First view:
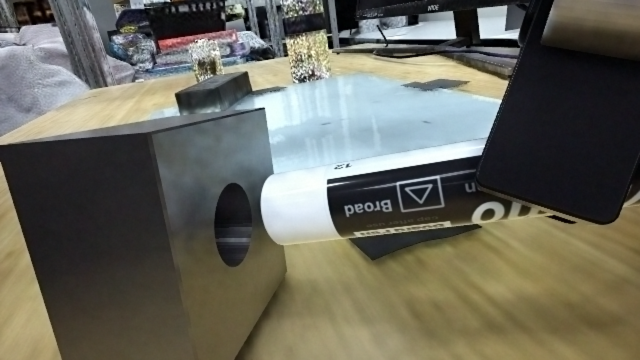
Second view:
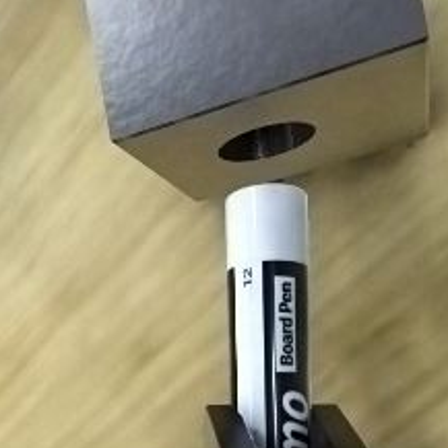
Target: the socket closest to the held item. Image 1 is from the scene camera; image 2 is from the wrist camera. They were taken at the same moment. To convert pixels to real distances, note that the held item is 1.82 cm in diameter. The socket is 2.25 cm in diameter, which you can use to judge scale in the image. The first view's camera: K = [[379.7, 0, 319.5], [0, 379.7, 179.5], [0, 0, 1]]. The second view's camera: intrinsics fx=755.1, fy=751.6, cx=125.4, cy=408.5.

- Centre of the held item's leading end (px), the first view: (278, 209)
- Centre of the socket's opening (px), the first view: (235, 224)
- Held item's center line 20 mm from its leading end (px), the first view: (352, 198)
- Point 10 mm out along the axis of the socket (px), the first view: (270, 223)
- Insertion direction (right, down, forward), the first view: [-0.97, 0.05, 0.23]
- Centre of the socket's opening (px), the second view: (266, 143)
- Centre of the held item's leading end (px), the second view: (265, 197)
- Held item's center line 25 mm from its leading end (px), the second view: (268, 305)
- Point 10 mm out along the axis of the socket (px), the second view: (273, 185)
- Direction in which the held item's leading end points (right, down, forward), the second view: [0.00, -1.00, 0.10]
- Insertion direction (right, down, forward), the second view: [-0.17, -0.98, 0.01]
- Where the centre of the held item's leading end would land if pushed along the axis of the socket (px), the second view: (255, 139)
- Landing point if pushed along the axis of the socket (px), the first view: (229, 210)

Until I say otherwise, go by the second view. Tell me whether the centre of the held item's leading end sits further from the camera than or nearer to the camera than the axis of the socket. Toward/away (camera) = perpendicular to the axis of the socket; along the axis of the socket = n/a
Nearer

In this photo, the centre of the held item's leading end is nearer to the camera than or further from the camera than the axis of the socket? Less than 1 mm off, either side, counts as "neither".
Nearer

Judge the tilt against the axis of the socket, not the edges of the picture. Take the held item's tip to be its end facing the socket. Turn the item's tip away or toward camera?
toward
